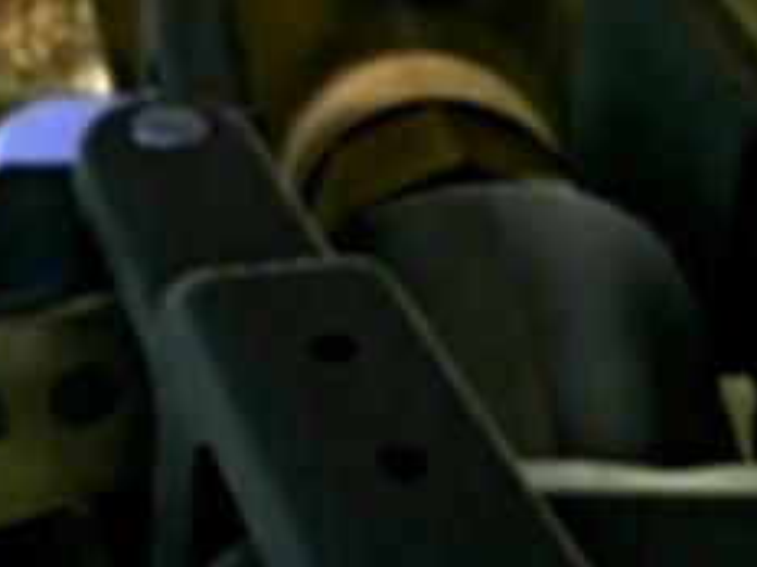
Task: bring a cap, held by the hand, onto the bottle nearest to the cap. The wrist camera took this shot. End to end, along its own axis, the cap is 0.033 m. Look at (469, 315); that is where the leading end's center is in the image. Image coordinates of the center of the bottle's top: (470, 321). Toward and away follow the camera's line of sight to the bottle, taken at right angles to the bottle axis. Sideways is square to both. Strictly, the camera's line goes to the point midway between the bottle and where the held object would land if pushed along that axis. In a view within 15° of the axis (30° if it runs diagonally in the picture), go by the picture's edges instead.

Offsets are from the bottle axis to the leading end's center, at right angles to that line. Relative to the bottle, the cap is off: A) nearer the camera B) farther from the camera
A

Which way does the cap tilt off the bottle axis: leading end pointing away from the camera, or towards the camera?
Towards

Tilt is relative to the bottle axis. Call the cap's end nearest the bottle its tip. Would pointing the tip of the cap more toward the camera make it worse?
Yes

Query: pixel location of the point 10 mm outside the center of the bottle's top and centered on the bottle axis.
(485, 360)

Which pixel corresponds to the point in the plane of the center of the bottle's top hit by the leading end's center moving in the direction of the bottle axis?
(454, 275)

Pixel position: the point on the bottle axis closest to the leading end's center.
(486, 363)
